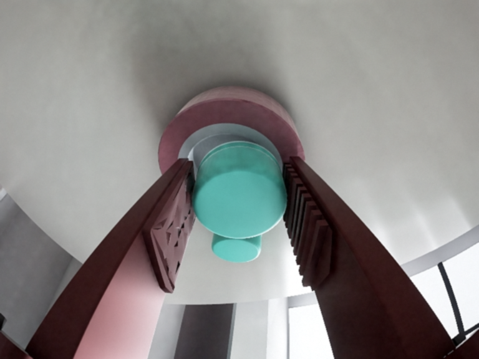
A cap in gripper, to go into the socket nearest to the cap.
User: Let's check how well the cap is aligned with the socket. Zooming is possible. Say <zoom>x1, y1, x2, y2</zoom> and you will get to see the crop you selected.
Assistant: <zoom>170, 80, 360, 270</zoom>
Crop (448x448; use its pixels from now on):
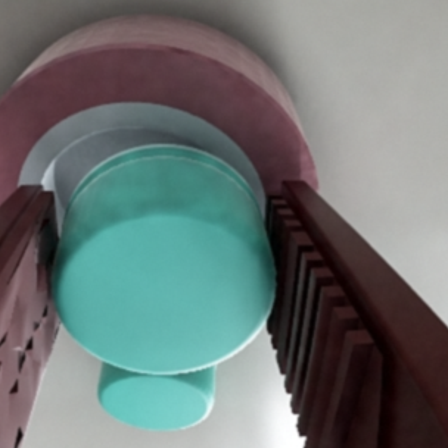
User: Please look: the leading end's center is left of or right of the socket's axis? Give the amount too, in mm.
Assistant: Right, 4.6 mm
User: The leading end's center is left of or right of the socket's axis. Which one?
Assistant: Right
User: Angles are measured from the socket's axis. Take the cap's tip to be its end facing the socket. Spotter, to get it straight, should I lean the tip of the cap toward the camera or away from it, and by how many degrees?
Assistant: Toward the camera, 7°
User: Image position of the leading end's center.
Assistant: [163, 236]
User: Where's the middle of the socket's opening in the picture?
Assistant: [139, 218]
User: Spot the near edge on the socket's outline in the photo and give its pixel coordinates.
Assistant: [152, 127]
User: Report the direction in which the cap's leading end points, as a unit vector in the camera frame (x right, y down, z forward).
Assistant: [-0.01, -0.55, 0.84]
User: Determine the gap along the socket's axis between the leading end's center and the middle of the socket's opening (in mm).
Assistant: 4.5 mm
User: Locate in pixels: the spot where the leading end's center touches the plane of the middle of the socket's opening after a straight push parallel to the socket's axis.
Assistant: [165, 220]
